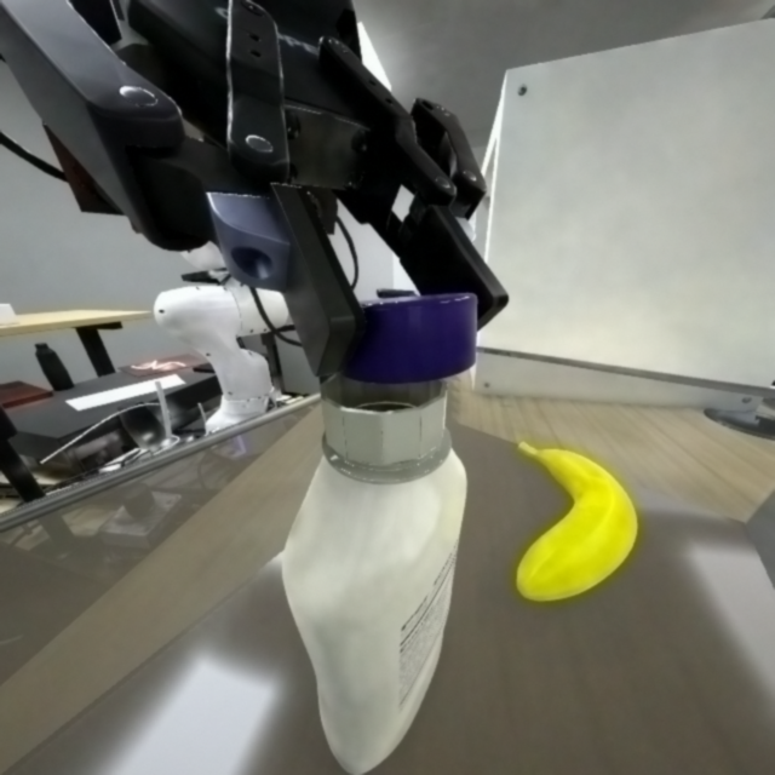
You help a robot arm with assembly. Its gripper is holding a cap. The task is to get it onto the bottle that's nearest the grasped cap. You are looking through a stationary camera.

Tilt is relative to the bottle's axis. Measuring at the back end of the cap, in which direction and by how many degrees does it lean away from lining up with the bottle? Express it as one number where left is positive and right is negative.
+3°
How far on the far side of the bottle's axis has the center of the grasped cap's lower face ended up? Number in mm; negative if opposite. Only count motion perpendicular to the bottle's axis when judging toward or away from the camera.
5.3
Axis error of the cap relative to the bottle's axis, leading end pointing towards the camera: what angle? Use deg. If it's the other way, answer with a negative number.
2
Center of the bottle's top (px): (383, 383)
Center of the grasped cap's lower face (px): (402, 361)
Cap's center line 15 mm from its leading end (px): (399, 309)
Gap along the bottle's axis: 4.9 mm
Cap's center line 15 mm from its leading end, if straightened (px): (402, 309)
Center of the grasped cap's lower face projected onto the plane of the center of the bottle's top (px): (402, 376)
